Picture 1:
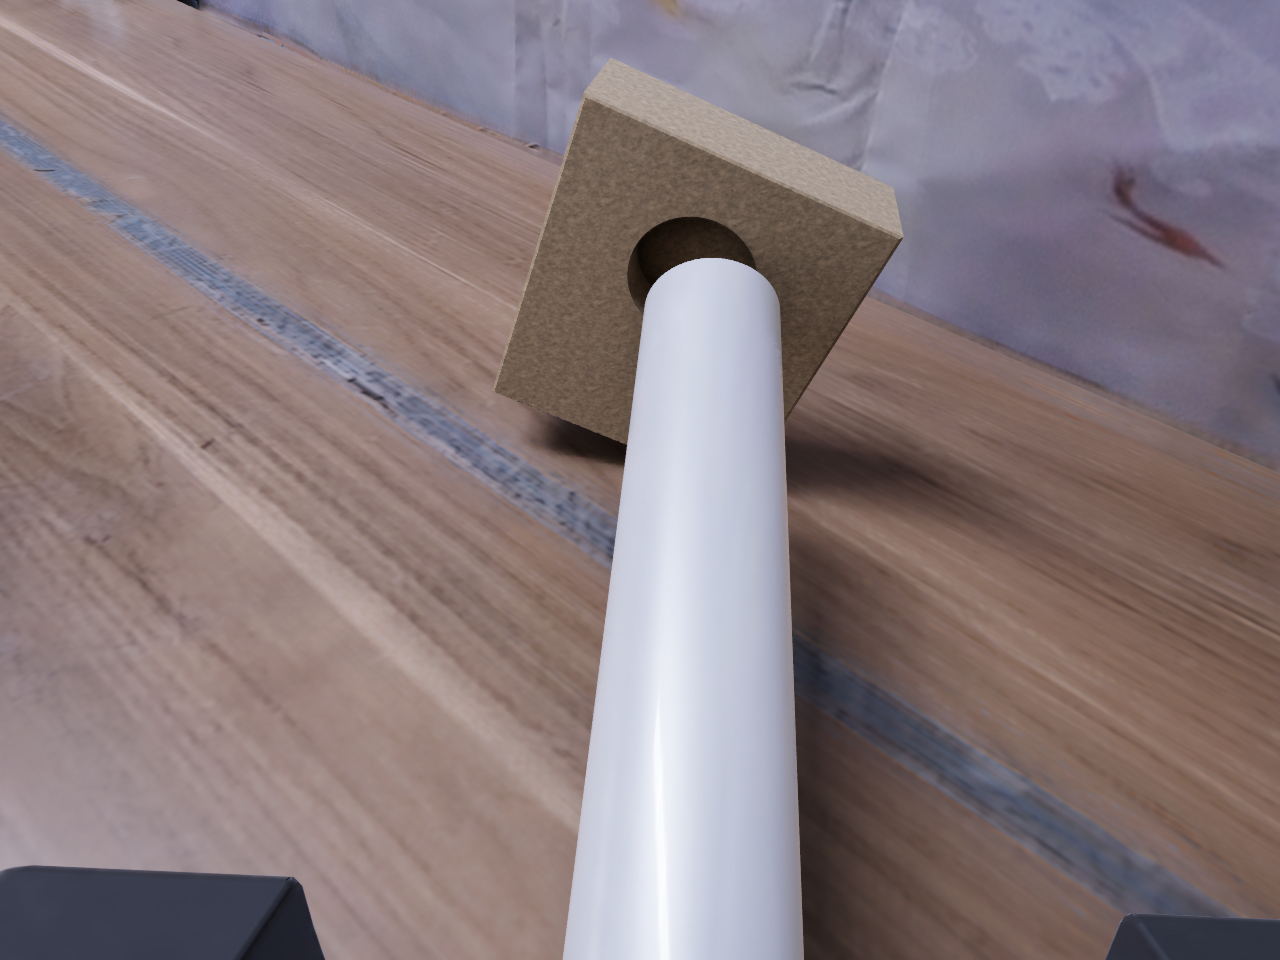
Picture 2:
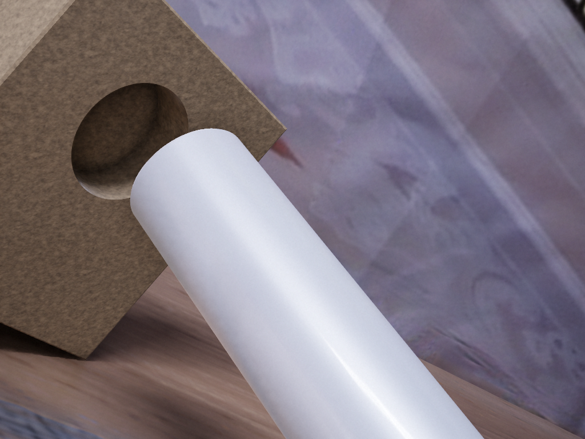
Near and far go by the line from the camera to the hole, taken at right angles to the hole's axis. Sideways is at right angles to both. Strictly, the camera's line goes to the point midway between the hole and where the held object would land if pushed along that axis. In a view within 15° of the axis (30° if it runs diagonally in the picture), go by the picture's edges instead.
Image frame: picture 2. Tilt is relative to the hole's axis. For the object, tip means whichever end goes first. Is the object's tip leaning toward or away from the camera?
It's leaning toward the camera.
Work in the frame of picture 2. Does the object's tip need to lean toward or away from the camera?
It needs to lean away from the camera.
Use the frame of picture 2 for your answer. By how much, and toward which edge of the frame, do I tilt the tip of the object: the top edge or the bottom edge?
8° toward the bottom edge
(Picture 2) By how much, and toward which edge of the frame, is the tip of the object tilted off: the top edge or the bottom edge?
8° toward the top edge
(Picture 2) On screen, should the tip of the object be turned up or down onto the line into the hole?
down
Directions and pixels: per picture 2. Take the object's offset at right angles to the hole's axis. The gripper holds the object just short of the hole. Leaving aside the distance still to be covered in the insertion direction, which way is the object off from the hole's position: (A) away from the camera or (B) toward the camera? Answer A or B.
A
